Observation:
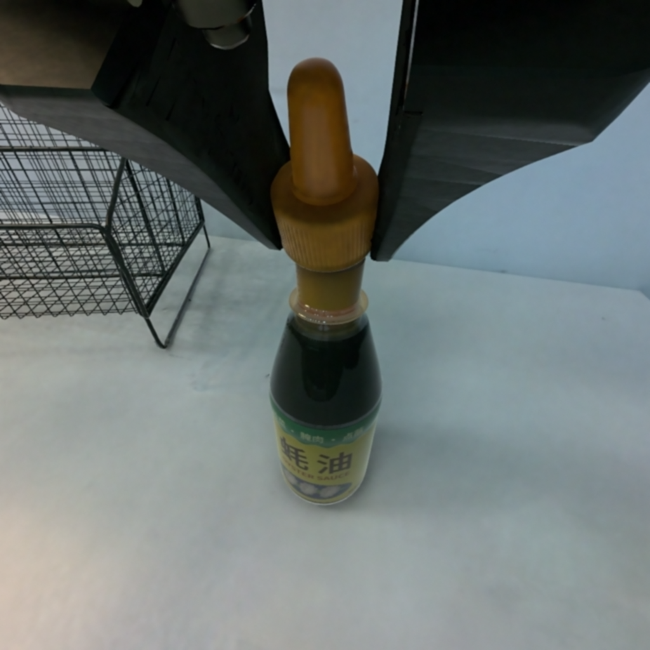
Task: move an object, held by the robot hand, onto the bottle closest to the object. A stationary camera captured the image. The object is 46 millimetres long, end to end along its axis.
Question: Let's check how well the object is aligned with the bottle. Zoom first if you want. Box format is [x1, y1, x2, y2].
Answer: [180, 0, 500, 320]
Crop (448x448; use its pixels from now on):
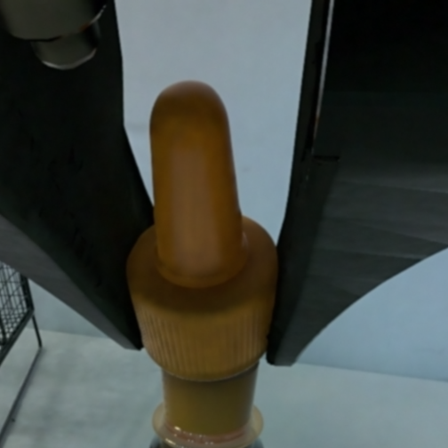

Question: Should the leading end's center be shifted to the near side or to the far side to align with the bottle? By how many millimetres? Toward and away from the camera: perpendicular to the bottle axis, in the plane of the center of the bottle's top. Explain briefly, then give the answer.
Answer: Leading end at [207, 327], bottle at [209, 357]
Gap along the axis ≈ 9.2 mm
Pushed straight on, it lands at [206, 363]
Its miss has a component of 5.8 px to the near side
Scale that way ≈ 1.83 px/mm
Offset = 5.8 / 1.83 = 3.2 mm
So: far side, 3.2 mm

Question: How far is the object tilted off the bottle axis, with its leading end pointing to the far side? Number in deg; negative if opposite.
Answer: 25

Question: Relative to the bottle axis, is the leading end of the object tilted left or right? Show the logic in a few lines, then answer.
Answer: Leading end at [207, 327]
30 mm back along its center line: [196, 203]
If it were straight, that would be at [211, 174]
The difference has a component of 13.9 px left
At about 5.59 px/mm, that's 13.9 / 5.59 = 2.5 mm
Its top leans asin(2.5 / 30) = 5° that way, so its leading end points right
So: right

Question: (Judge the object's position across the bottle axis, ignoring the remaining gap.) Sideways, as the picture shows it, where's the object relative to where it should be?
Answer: Too far left

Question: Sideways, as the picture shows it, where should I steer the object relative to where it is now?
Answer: Further right

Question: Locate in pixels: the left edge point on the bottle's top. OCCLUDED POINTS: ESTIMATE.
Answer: [159, 356]

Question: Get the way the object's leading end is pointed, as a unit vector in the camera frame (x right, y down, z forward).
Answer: [0.08, 0.43, 0.90]

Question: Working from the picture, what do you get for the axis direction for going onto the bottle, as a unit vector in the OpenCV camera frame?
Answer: [-0.02, 0.78, 0.63]

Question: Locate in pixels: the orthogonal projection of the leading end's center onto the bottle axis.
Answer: [210, 322]
